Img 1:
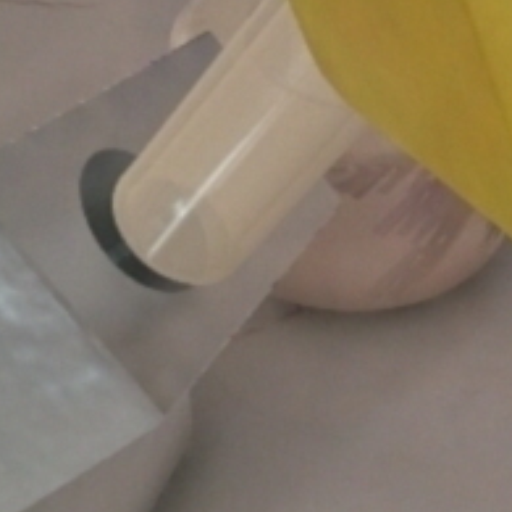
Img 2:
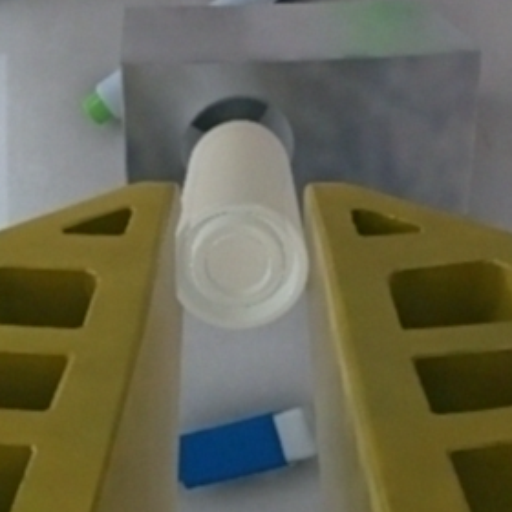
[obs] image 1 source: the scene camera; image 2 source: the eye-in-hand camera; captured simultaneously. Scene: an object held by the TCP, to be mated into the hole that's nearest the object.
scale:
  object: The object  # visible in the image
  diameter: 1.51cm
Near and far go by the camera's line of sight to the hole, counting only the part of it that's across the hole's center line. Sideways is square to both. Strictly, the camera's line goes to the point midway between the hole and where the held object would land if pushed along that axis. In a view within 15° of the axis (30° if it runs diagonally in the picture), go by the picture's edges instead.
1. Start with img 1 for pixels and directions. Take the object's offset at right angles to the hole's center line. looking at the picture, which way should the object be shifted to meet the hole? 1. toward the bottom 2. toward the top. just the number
2
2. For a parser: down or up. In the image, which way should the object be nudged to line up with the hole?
up
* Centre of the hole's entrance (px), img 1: (146, 220)
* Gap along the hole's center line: 2.8 mm
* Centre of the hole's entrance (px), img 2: (238, 148)
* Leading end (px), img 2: (239, 169)
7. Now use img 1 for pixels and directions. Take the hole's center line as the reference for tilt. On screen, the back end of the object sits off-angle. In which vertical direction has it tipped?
Up
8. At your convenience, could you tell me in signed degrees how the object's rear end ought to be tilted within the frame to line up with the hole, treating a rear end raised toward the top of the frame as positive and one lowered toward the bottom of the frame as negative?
-10°
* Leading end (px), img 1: (178, 225)
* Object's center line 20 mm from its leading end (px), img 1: (283, 102)
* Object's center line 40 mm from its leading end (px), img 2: (237, 264)
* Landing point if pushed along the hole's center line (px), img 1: (160, 238)
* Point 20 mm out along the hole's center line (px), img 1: (283, 119)
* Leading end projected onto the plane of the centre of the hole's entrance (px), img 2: (237, 162)
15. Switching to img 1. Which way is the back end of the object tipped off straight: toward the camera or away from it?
The back end is tipped toward the camera.
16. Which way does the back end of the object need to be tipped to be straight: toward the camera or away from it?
The back end needs to be tipped away from the camera.
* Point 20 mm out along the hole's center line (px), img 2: (254, 209)
